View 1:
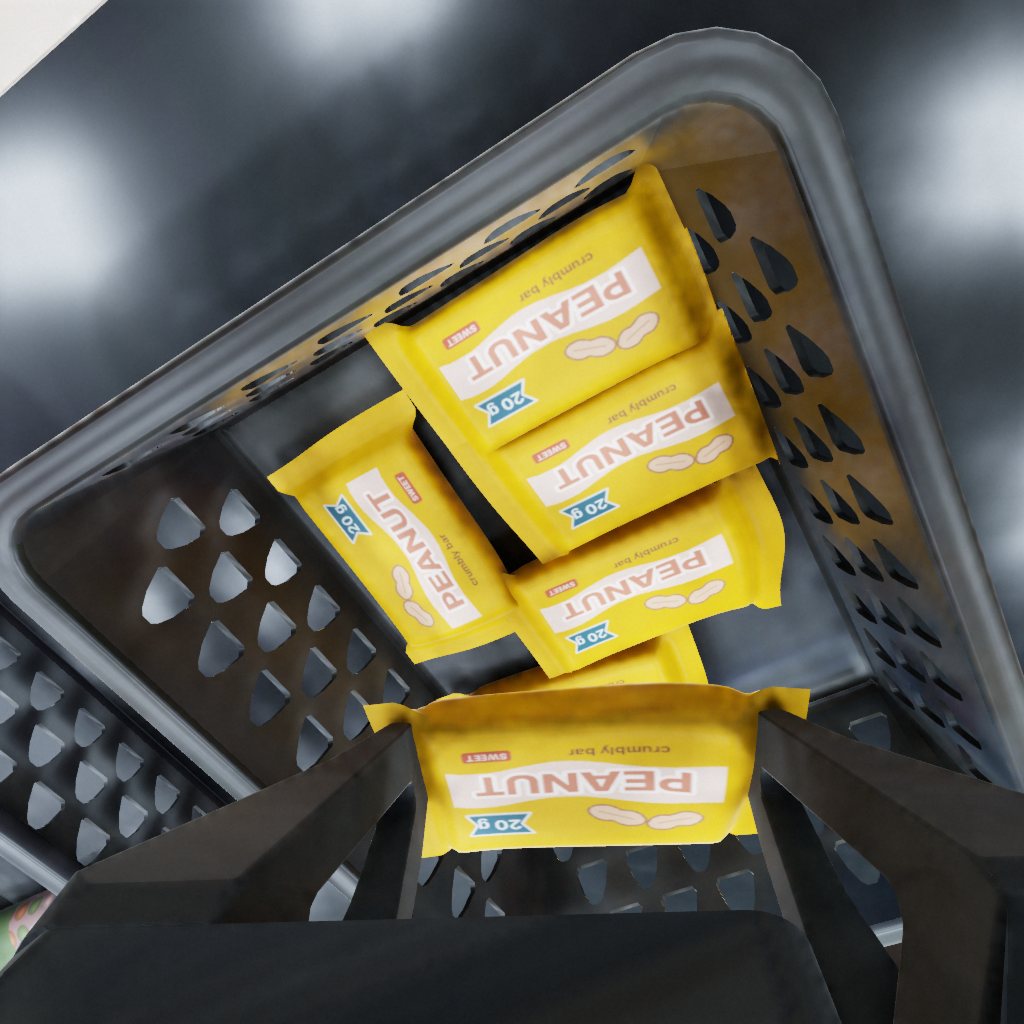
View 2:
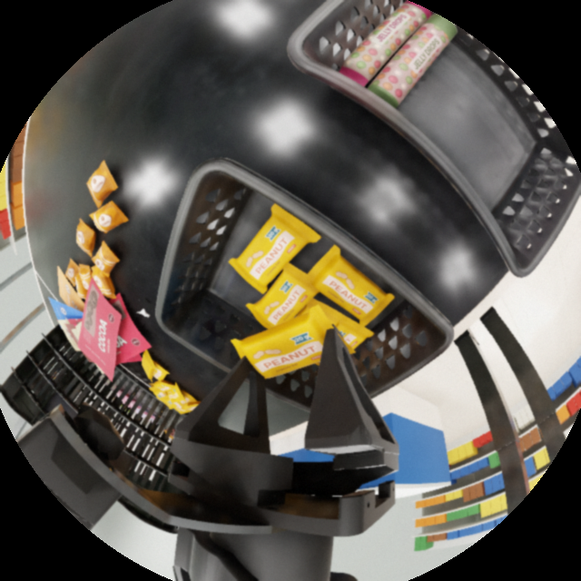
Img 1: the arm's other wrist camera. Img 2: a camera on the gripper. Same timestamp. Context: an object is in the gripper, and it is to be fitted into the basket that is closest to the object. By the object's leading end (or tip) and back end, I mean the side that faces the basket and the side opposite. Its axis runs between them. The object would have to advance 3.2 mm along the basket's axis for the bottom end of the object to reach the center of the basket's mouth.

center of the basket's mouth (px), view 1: (591, 735)
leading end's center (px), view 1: (583, 744)
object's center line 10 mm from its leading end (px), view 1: (584, 785)
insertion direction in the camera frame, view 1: [0.04, -0.50, 0.87]
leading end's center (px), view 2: (288, 342)
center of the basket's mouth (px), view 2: (286, 338)
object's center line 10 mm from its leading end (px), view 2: (286, 353)
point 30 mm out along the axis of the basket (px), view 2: (276, 373)
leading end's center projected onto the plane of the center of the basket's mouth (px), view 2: (289, 339)
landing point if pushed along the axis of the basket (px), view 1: (582, 731)

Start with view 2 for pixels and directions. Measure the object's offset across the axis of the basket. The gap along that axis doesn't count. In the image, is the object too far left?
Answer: No

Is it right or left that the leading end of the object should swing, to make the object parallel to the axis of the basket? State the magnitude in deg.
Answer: 1° right

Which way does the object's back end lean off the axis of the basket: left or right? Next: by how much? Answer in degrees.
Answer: 1° right

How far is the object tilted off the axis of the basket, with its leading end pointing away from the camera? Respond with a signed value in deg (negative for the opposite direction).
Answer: 1

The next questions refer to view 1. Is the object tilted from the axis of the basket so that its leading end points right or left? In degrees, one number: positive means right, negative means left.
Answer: 1

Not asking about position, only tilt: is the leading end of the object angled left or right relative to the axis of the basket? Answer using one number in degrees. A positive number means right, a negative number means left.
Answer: 1
